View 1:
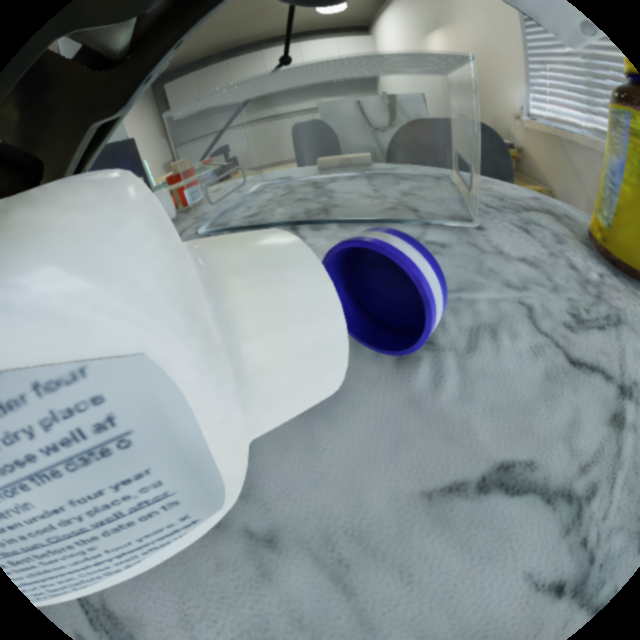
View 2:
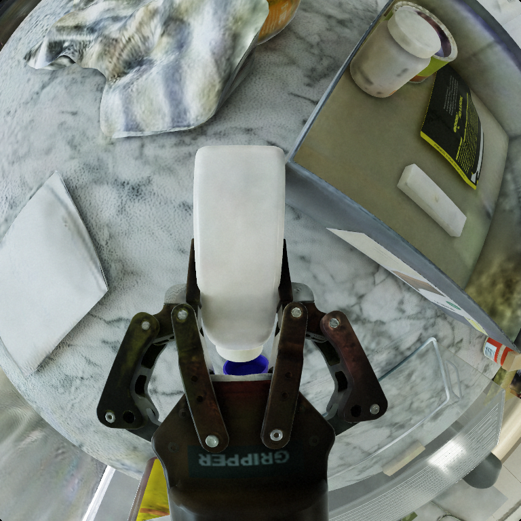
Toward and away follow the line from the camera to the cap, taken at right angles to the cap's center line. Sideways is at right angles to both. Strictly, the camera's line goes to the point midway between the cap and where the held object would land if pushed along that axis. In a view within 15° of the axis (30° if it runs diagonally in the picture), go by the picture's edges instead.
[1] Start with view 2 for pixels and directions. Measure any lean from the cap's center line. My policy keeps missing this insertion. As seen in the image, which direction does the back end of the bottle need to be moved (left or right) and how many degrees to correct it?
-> Left, 8 degrees
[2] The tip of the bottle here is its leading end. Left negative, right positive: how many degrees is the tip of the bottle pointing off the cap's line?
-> -8°
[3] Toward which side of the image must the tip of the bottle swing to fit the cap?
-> Right
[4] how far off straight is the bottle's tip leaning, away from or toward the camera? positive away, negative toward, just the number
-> +13°
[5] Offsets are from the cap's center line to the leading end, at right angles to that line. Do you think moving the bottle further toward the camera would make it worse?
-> Yes
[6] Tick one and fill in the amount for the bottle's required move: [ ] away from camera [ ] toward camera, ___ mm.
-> Away from camera, 16 mm
